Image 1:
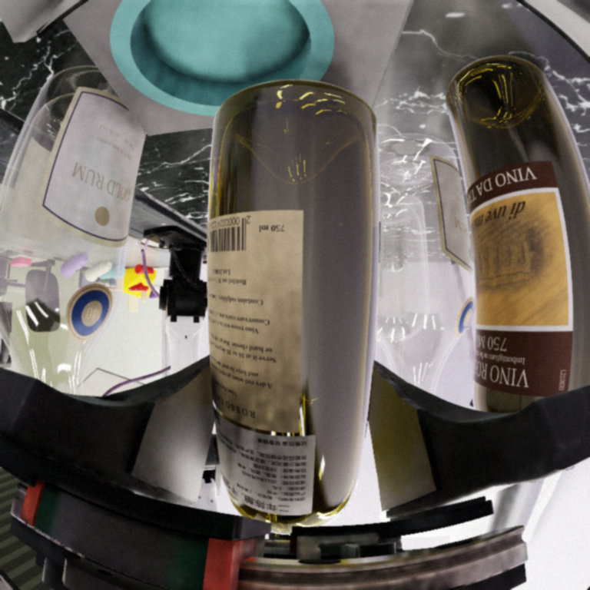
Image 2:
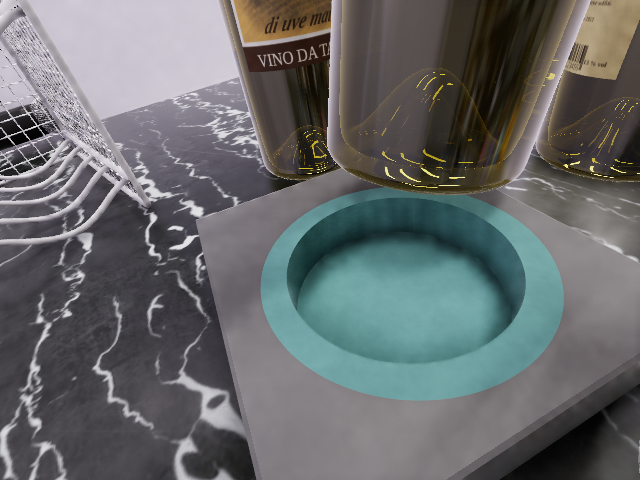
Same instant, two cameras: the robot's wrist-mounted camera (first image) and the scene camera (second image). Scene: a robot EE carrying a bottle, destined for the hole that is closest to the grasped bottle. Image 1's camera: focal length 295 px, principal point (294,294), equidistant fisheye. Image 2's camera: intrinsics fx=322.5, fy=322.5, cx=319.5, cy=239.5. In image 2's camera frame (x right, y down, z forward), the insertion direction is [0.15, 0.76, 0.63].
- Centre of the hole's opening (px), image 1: (218,52)
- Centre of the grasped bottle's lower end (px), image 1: (295,119)
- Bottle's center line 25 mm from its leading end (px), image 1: (294,166)
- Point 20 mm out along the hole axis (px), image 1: (210,82)
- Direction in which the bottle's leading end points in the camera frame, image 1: [0.02, -0.99, -0.11]
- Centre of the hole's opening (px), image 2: (396,259)
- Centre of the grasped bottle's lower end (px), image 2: (418,157)
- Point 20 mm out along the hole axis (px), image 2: (396,211)
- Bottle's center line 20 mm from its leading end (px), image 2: (428,107)
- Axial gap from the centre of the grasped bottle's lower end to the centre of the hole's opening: 14.5 mm
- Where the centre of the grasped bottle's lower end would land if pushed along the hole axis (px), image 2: (416,187)
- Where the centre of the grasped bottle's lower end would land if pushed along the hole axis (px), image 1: (296,97)

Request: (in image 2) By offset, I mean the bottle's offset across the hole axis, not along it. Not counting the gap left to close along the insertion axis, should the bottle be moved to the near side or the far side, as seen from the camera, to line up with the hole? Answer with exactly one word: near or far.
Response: near

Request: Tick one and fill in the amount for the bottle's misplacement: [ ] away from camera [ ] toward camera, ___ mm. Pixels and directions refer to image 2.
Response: Away from camera, 46.2 mm

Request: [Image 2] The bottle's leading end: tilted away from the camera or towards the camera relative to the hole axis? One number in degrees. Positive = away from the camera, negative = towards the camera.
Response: -6.5

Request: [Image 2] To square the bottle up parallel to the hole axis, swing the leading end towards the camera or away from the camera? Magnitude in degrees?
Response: 6.5° away

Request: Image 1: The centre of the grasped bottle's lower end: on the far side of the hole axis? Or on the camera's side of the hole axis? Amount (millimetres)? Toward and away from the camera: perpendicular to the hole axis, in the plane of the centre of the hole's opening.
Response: 27.4 mm to the far side
